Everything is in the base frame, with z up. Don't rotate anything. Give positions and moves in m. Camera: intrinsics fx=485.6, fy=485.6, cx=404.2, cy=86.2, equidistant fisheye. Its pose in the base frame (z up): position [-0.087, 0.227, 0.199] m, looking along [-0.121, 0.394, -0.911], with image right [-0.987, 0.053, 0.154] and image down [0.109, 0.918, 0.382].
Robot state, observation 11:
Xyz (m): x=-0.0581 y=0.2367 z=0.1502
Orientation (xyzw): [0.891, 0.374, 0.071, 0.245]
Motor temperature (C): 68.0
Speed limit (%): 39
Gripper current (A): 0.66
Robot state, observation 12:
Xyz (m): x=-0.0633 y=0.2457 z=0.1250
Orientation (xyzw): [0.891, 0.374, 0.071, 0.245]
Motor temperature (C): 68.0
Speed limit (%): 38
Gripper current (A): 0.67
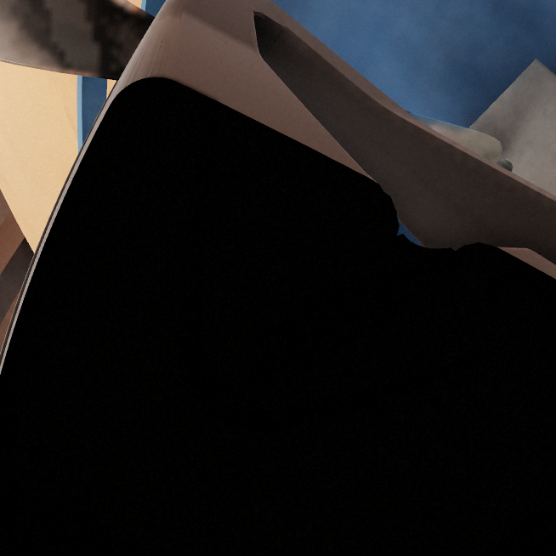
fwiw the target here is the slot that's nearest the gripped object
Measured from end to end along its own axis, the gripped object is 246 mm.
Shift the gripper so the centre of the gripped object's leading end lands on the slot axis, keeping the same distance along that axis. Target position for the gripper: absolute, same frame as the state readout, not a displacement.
x=-0.0618 y=0.2501 z=0.1296
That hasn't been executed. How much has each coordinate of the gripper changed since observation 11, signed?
x=-0.0052 y=0.0090 z=-0.0252
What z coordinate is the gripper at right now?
0.1250 m
